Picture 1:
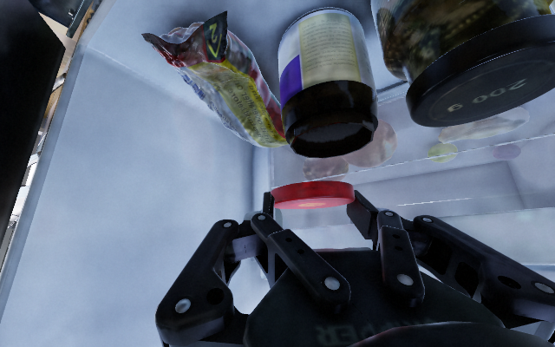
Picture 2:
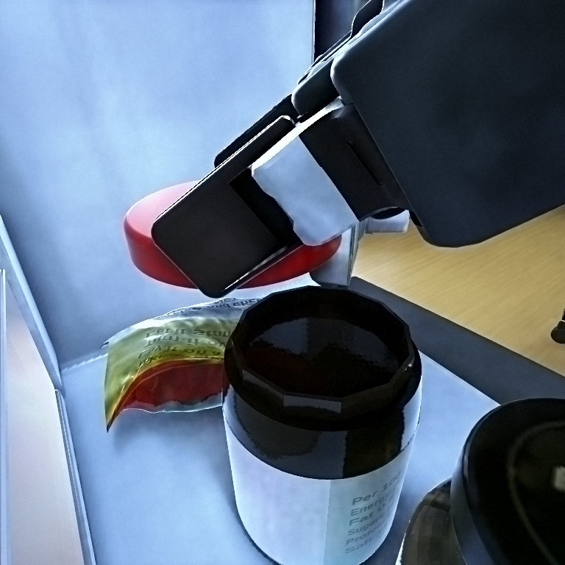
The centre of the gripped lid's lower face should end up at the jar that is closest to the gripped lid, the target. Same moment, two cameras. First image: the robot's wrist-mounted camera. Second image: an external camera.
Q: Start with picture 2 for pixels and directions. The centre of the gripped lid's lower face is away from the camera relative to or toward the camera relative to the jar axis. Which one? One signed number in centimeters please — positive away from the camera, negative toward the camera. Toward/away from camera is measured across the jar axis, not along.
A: 1.31
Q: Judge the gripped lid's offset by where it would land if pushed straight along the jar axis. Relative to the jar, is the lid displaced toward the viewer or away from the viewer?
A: Away from the viewer
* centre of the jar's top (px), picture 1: (330, 143)
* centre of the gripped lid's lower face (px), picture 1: (310, 190)
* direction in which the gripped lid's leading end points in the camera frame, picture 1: [-0.04, -0.96, 0.28]
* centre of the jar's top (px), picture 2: (321, 331)
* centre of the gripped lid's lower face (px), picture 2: (238, 236)
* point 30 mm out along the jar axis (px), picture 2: (325, 246)
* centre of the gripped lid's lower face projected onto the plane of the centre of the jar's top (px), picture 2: (244, 309)
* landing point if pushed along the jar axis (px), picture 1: (307, 157)
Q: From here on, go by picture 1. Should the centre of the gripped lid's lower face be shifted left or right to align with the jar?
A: right
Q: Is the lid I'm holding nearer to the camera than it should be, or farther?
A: It's farther than it should be.
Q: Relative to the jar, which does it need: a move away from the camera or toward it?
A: toward
